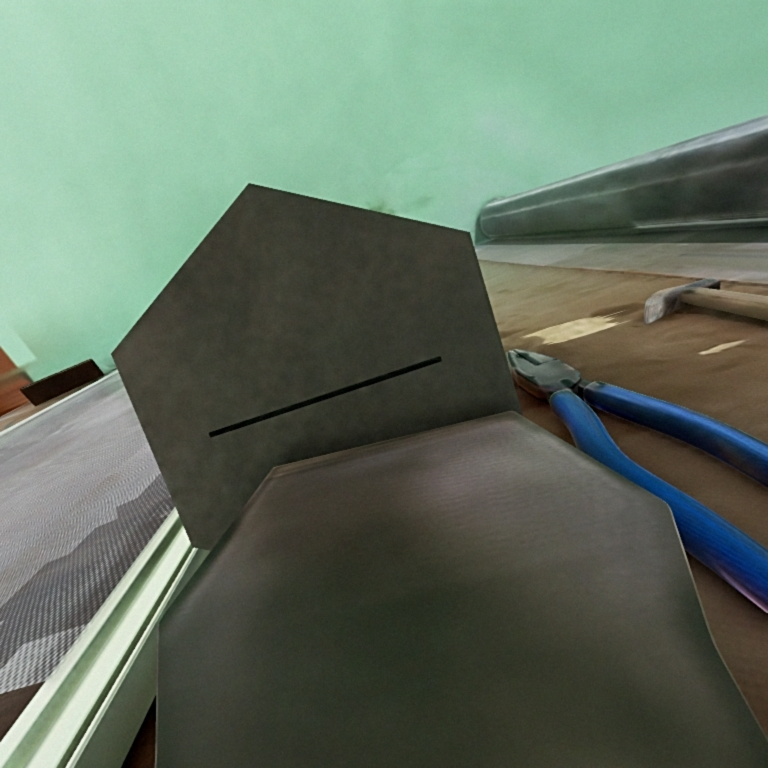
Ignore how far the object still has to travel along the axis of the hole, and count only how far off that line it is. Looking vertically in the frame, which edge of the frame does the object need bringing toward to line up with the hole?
The top edge
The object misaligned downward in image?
Yes
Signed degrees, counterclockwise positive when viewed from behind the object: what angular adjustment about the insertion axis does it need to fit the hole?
+5
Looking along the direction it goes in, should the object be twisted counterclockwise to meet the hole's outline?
Yes.
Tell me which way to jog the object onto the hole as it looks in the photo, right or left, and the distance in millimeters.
Left, 23.3 millimeters
